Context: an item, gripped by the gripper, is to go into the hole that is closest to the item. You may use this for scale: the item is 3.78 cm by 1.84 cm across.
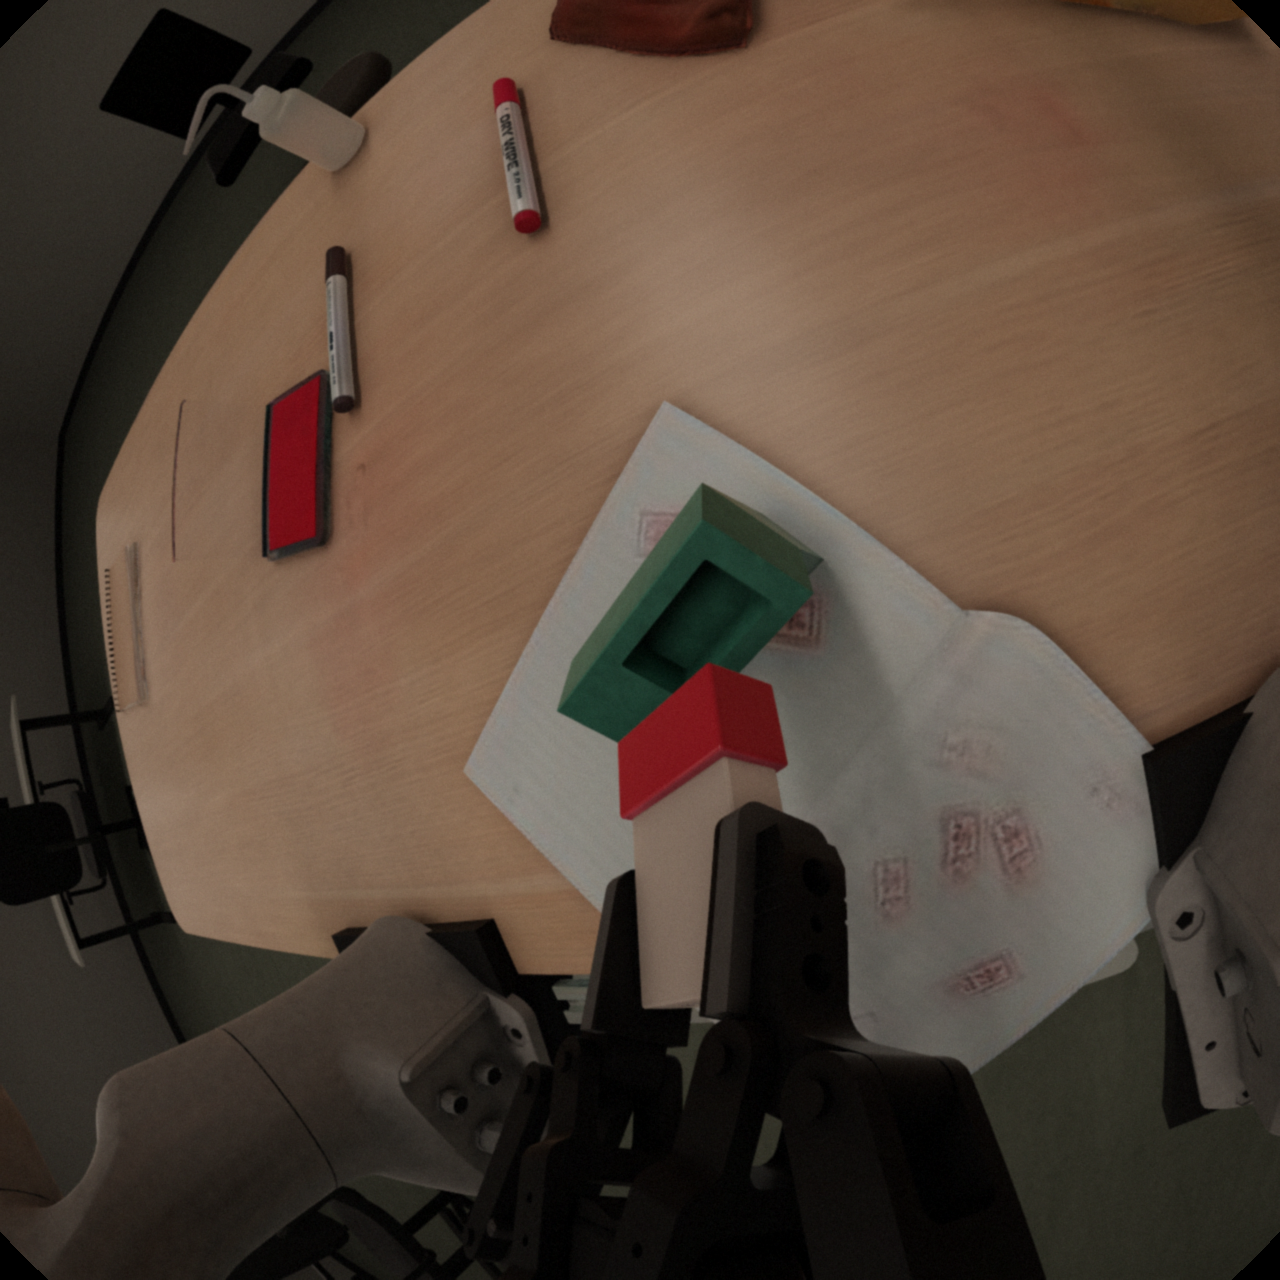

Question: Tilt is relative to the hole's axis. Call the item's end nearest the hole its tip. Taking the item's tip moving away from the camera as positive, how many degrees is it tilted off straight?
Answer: -16°
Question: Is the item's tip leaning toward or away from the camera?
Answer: It's leaning toward the camera.
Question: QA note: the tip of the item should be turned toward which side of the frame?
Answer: Right
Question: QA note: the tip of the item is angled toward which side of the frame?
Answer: Left
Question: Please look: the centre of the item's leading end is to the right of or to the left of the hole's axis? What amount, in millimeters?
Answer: 0.2 mm left
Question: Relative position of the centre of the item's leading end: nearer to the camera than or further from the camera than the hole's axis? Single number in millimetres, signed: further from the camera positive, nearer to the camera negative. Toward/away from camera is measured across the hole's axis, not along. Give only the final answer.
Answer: 0.5
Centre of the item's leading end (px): (690, 714)
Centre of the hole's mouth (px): (694, 635)
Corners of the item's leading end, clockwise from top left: (616, 742), (707, 660), (773, 683), (677, 757)
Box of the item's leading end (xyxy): [616, 660, 773, 757]
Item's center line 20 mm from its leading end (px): (699, 792)
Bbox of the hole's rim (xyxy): [620, 558, 773, 700]
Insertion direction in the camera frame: [0.09, -0.57, 0.82]
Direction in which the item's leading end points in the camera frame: [-0.05, -0.77, 0.63]
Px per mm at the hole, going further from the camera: 3.0
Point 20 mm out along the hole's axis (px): (692, 680)
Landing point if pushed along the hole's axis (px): (693, 636)
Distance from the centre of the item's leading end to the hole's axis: 0.5 mm
